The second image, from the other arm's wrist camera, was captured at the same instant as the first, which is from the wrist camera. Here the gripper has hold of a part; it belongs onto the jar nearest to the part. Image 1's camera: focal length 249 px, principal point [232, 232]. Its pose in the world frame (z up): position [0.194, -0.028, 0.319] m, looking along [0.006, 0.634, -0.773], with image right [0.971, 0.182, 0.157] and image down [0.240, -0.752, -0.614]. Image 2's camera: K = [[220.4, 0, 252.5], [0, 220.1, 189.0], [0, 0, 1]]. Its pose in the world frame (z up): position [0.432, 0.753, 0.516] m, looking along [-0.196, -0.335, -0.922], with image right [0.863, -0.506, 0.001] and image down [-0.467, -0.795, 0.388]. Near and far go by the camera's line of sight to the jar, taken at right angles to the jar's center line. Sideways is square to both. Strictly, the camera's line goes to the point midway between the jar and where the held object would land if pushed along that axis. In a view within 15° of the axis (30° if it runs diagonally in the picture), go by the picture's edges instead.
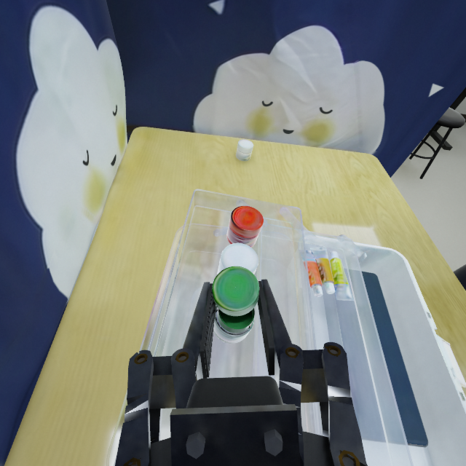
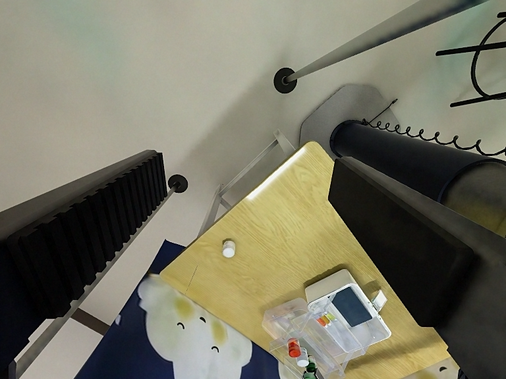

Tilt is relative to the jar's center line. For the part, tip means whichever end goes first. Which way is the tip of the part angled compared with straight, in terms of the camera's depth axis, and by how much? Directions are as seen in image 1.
Away from the camera, 9°
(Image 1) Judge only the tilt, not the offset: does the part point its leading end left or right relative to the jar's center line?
right
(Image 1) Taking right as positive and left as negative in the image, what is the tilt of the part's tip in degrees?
9°
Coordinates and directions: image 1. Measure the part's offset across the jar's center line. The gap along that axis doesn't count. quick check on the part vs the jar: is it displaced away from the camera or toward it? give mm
away from the camera, 6 mm
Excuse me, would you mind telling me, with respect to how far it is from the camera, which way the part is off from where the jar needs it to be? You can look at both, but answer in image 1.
Too far from the camera
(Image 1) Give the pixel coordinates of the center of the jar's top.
[236, 310]
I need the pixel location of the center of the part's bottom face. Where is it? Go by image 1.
[236, 293]
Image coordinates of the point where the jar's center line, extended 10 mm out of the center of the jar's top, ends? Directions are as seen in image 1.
[239, 305]
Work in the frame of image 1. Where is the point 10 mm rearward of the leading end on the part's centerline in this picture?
[235, 288]
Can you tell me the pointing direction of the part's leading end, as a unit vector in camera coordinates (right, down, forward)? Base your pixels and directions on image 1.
[0.05, 0.55, 0.83]
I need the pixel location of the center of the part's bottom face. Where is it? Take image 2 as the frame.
[310, 374]
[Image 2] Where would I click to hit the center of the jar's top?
[311, 369]
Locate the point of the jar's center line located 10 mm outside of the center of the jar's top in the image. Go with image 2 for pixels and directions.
[312, 374]
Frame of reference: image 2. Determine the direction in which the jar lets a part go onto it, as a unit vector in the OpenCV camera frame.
[0.00, -0.39, 0.92]
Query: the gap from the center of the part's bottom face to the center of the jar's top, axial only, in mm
14 mm
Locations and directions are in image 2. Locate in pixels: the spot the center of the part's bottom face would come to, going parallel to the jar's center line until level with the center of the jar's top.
[309, 369]
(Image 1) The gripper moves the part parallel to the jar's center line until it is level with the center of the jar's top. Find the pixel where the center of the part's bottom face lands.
[233, 300]
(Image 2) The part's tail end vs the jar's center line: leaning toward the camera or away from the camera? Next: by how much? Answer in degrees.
away, 10 degrees
